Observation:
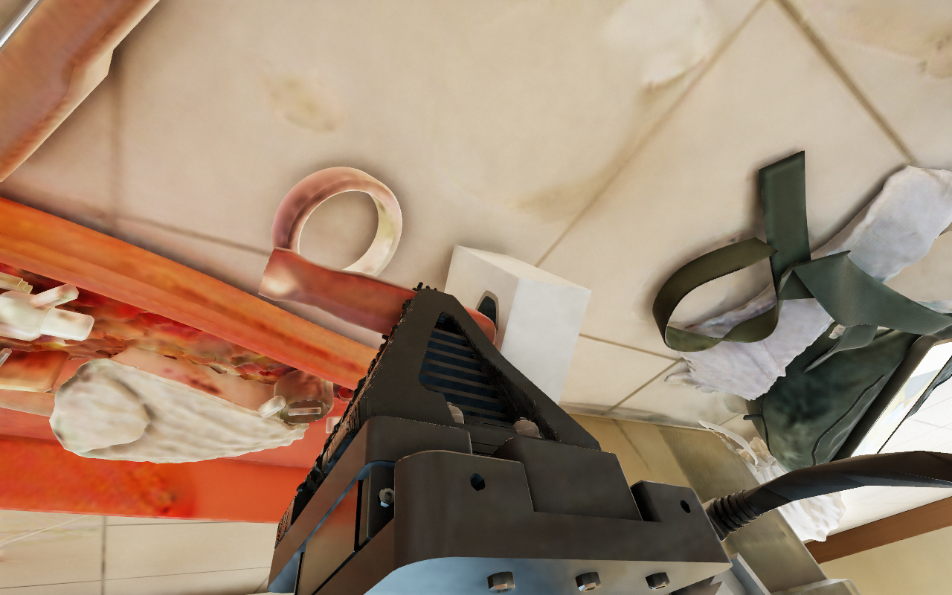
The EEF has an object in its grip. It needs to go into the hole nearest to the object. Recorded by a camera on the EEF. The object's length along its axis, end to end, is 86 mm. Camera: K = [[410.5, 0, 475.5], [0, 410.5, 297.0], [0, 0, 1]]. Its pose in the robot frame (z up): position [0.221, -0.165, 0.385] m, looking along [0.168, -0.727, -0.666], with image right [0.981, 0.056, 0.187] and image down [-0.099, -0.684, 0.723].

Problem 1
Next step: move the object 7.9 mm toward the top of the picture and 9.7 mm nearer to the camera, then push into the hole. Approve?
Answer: No. That move goes the wrong way. Tilt the object's tail end 10 degrees toward the bottom of the picture, pivoting on its leading end. Move the object 7.9 mm toward the top of the picture and 9.7 mm further from the camera. Then push it straight in.
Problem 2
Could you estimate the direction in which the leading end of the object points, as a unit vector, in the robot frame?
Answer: [0.89, -0.44, 0.13]
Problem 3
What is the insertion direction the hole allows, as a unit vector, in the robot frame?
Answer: [0.94, -0.33, 0.00]
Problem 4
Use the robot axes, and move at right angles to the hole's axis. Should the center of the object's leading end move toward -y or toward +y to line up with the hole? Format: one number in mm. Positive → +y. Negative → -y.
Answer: -1.8
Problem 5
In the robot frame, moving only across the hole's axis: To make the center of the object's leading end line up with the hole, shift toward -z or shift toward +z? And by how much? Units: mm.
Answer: -z, 12.3 mm
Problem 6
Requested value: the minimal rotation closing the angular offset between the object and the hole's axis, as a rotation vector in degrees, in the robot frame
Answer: [2, 7, 7]
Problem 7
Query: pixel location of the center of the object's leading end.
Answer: [490, 339]
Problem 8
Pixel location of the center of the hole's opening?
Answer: [485, 319]
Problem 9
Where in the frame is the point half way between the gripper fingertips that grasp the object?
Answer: [425, 309]
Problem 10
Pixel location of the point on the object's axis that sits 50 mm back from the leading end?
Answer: [370, 302]
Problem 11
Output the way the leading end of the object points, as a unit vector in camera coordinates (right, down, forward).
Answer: [0.87, 0.31, 0.39]
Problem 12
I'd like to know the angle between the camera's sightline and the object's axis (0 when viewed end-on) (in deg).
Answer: 63 degrees
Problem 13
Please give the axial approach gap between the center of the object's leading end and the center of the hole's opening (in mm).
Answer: 1.3 mm
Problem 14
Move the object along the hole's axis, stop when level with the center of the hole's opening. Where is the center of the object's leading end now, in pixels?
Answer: [493, 339]
